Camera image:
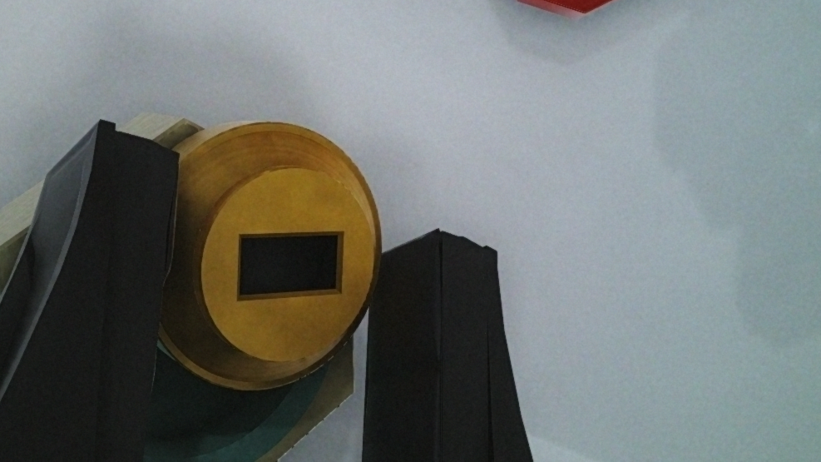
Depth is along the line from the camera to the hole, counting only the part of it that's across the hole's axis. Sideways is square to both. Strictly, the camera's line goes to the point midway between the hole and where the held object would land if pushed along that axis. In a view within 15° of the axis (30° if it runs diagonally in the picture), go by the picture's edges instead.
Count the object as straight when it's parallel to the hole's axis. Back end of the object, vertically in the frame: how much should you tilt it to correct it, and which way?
2°, down

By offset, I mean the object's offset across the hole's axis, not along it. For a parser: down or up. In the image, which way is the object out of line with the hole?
up
